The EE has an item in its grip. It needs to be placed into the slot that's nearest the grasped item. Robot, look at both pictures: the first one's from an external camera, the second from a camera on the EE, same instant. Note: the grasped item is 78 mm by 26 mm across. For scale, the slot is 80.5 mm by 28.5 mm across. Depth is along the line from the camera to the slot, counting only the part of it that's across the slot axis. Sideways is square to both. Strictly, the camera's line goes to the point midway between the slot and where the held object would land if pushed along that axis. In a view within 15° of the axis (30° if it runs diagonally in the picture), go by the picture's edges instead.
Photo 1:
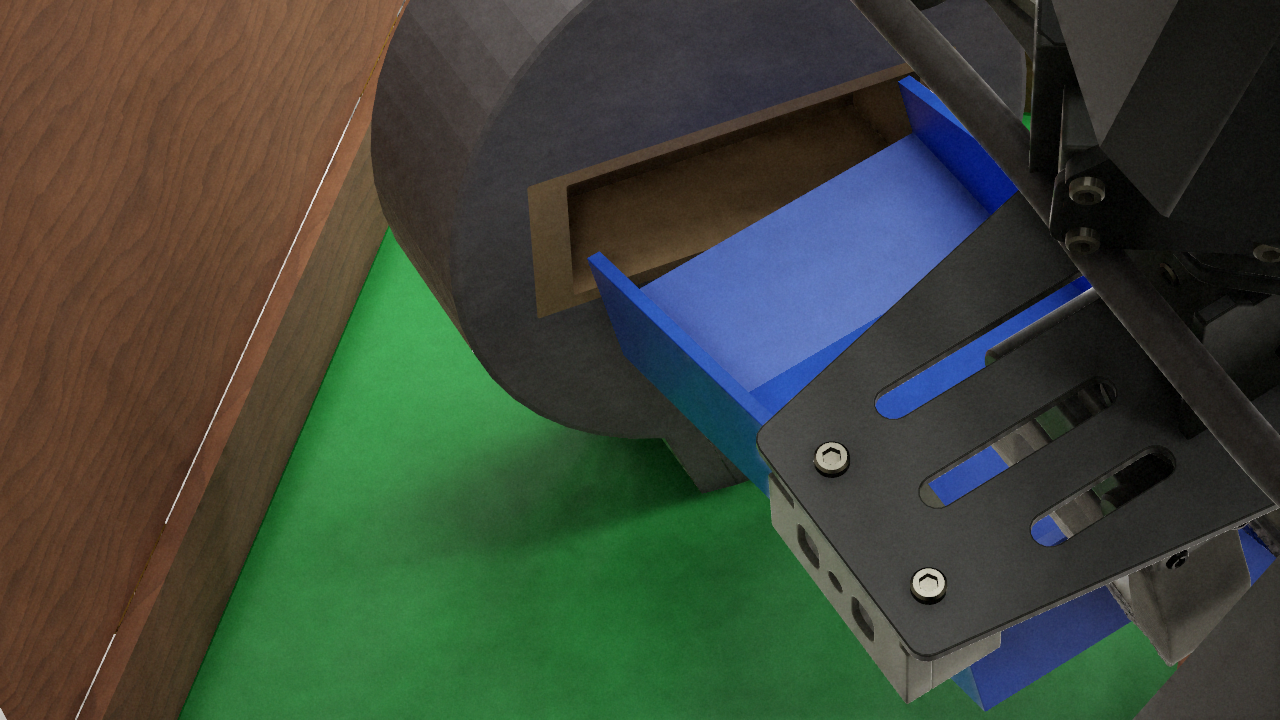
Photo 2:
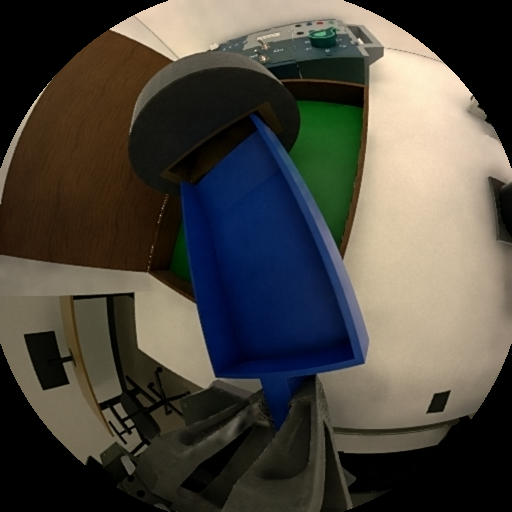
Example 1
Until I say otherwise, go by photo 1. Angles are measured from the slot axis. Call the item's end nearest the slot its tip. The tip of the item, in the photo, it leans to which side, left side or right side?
left
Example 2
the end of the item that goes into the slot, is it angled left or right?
left
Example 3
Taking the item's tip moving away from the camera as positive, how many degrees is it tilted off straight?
7°
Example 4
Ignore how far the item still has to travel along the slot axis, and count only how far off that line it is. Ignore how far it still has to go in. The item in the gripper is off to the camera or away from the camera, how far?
Away from the camera, 4 mm.
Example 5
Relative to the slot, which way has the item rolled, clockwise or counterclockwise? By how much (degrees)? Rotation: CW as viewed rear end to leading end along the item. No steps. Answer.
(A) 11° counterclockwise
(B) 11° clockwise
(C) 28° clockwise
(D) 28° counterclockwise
A
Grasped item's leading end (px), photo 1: (766, 214)
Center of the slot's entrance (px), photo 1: (747, 181)
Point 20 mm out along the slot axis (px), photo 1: (793, 236)
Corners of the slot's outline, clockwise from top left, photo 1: (566, 186), (920, 69), (918, 177), (574, 295)
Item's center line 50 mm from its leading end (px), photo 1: (890, 320)
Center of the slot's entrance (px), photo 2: (218, 149)
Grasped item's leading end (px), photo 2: (224, 157)
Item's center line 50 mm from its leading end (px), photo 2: (239, 208)
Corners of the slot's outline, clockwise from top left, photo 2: (168, 170), (258, 109), (272, 133), (191, 182)
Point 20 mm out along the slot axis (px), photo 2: (225, 167)
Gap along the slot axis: 7 mm
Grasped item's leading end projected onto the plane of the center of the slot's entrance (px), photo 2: (222, 151)
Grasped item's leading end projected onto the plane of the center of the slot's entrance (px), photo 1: (750, 195)
